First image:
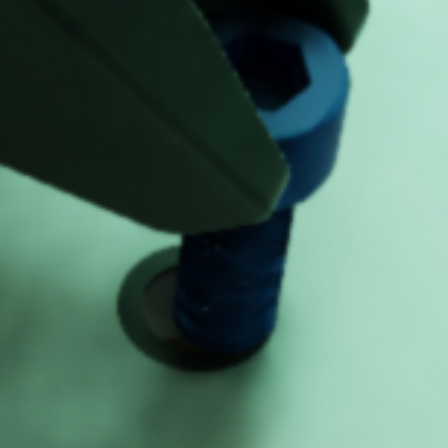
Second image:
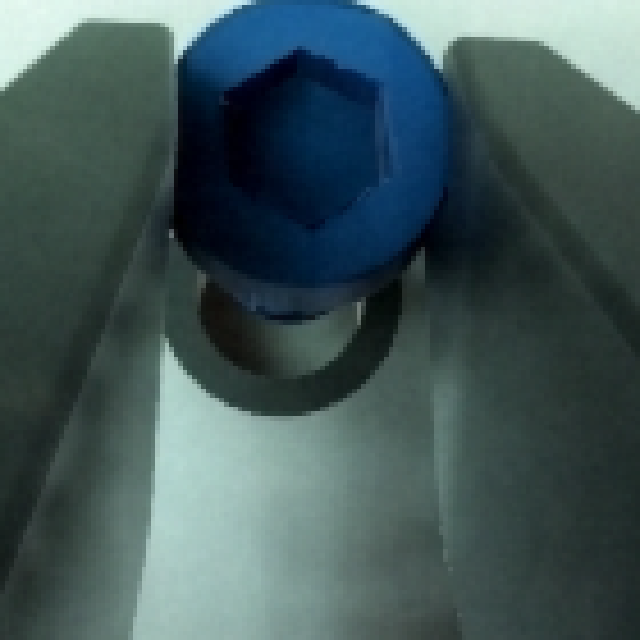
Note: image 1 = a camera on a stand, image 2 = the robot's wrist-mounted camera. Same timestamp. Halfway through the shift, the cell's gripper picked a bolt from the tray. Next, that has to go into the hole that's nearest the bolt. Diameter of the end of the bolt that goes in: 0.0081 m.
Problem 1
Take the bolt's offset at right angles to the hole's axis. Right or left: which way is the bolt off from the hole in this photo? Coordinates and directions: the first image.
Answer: It's off to the right.
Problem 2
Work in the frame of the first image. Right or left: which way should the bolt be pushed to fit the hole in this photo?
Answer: It should be pushed to the left.
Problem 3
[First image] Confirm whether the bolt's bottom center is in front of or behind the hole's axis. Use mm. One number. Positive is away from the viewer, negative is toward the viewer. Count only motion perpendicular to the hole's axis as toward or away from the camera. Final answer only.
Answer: -1.2
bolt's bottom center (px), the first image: x=223, y=314
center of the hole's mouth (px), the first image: x=197, y=306
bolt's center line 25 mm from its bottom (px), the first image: x=254, y=102
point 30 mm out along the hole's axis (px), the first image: x=224, y=43
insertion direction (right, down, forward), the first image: [-0.04, 0.63, 0.78]
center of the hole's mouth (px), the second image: x=279, y=293
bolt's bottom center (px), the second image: x=290, y=245
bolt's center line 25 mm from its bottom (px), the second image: x=303, y=151
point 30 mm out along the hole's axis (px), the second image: x=288, y=201
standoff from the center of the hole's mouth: 0.9 mm
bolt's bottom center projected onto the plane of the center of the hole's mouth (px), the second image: x=290, y=247
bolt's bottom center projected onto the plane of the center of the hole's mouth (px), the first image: x=223, y=321
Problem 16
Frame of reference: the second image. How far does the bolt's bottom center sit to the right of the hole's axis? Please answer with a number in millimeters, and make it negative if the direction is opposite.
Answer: 0.6
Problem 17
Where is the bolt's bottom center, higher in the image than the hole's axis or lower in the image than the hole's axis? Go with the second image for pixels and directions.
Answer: higher
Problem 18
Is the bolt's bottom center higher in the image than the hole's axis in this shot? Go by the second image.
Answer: yes
